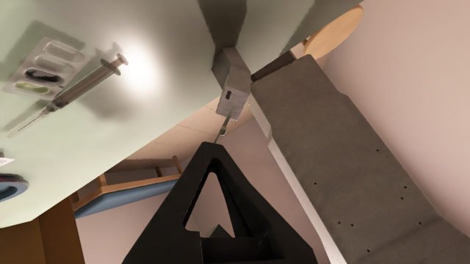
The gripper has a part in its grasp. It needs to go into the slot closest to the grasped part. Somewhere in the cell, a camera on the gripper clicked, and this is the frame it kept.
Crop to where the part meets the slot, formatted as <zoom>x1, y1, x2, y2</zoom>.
<zoom>180, 50, 280, 150</zoom>
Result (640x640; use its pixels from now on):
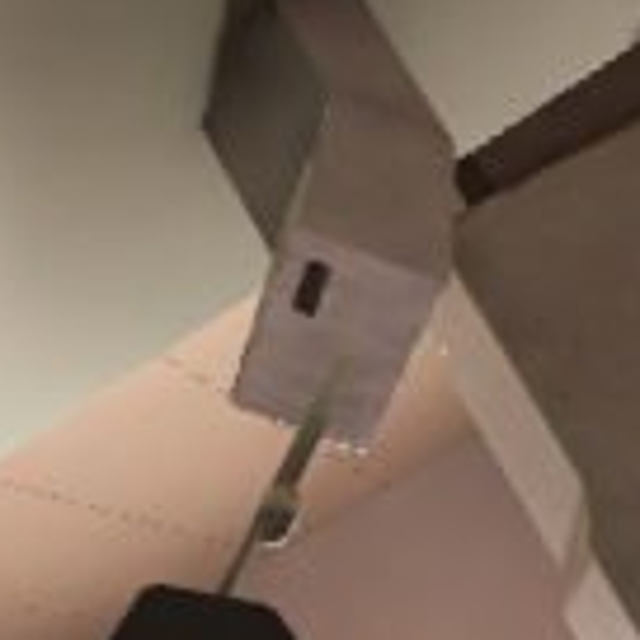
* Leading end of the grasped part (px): (346, 361)
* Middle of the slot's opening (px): (311, 288)
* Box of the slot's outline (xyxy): [289, 258, 333, 317]
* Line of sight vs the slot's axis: 29°
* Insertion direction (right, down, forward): [0.08, -0.64, 0.76]
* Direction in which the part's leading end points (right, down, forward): [0.22, -0.57, 0.79]
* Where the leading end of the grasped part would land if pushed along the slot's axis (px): (355, 307)
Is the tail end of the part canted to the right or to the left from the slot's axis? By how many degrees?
9° left
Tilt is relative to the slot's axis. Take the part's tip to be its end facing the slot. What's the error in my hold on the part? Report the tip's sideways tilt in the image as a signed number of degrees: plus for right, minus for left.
9°
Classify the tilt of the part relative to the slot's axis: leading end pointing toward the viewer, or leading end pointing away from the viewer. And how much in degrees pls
3° away
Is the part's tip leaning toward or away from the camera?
It's leaning away from the camera.
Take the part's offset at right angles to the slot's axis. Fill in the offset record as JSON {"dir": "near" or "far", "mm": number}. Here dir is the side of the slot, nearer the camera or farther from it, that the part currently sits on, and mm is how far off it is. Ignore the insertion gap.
{"dir": "far", "mm": 2}
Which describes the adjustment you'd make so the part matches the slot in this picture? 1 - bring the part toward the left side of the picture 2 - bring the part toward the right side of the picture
1
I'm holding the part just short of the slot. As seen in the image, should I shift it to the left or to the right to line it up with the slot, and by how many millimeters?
To the left, 7 mm
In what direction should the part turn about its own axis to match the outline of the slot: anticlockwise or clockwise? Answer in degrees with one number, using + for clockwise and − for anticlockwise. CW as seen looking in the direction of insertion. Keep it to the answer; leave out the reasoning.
-1
